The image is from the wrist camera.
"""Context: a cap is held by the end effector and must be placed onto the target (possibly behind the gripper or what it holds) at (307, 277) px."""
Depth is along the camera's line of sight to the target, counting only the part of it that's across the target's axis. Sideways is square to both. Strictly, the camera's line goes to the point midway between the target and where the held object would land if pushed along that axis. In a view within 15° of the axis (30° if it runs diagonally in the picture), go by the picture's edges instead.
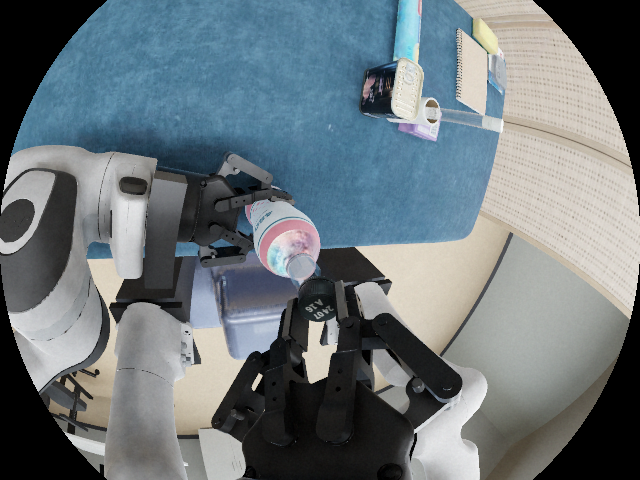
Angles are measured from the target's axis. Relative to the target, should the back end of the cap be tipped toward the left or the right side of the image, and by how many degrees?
Toward the right side, 20 degrees
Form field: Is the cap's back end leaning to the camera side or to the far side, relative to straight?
The back end leans 10° to the camera side.
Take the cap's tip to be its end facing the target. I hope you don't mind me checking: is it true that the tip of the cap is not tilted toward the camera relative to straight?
Yes
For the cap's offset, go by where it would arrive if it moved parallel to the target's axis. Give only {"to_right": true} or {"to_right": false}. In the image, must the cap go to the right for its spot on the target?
{"to_right": false}
